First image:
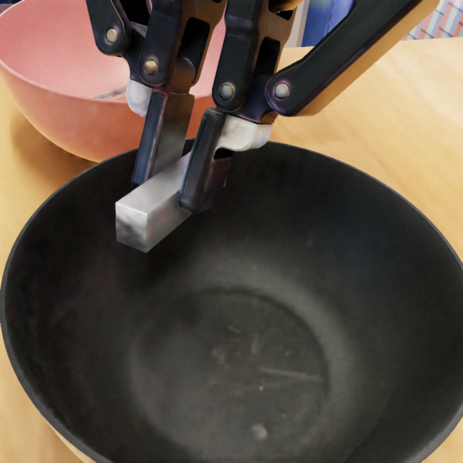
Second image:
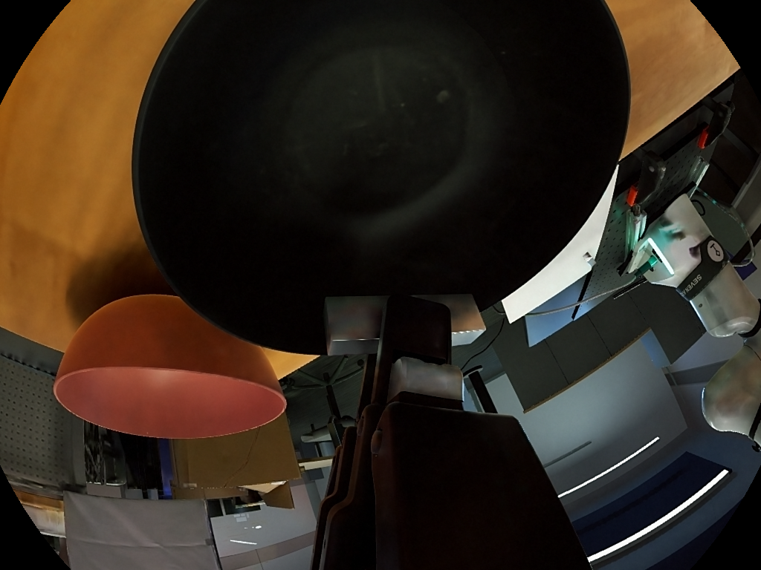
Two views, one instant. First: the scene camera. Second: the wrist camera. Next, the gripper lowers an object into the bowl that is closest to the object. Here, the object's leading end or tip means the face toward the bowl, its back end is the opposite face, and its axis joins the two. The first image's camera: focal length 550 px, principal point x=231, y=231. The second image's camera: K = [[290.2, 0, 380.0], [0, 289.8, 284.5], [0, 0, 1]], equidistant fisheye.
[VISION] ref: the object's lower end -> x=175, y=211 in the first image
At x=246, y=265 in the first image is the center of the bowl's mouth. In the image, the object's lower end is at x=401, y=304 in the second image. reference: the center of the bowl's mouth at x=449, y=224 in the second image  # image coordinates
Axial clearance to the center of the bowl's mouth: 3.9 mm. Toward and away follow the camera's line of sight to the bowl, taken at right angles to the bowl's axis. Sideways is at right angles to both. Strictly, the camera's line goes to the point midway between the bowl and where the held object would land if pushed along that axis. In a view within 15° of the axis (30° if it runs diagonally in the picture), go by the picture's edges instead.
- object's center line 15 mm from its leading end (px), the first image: x=177, y=177
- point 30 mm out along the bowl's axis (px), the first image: x=257, y=203
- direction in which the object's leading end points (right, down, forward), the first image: [-0.10, 0.81, 0.57]
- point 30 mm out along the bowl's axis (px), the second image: x=500, y=302
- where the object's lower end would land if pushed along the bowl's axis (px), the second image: x=397, y=295
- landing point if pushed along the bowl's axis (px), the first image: x=175, y=218

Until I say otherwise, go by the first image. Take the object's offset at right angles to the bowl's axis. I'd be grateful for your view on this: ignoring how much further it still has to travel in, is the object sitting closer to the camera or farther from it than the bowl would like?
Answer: farther

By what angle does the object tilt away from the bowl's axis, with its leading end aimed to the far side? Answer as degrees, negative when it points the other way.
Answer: -8

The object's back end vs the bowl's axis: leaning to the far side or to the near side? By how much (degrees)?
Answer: far side, 8°
